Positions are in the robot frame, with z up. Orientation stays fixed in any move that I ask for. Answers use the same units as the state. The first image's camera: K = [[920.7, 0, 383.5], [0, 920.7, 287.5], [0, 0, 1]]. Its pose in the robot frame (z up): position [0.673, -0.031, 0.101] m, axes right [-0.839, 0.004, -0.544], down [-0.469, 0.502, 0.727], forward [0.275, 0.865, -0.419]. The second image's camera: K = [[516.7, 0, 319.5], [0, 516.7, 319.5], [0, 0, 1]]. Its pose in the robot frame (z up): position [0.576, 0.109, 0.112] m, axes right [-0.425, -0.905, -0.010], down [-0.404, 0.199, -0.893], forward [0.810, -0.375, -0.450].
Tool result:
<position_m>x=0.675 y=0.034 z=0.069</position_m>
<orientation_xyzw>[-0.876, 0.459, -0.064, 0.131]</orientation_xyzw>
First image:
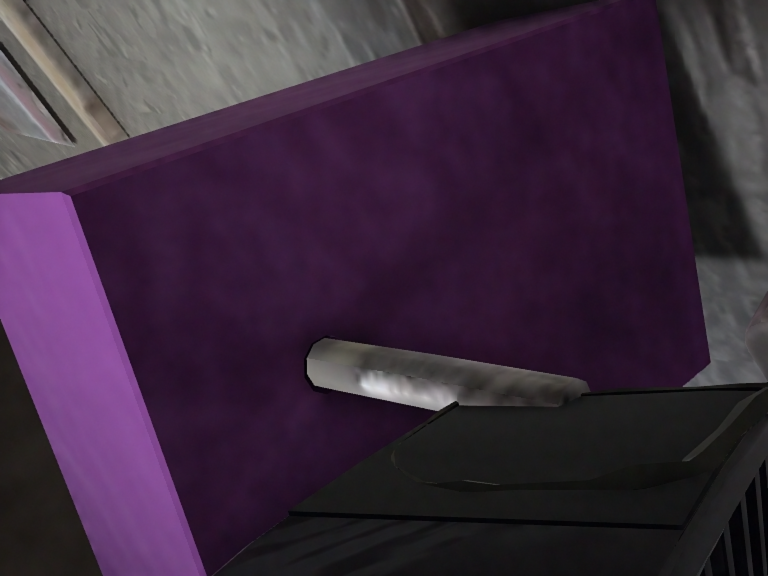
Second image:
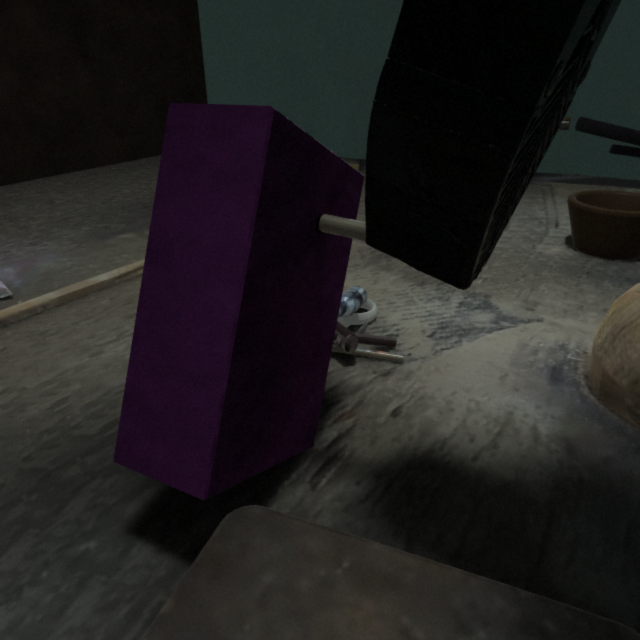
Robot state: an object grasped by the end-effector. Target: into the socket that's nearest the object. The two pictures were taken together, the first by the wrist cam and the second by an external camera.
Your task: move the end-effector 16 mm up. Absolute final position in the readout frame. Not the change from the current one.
x=0.675 y=0.034 z=0.085
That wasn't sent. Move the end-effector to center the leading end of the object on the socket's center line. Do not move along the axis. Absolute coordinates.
x=0.675 y=0.035 z=0.069
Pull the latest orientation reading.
[-0.876, 0.459, -0.064, 0.131]
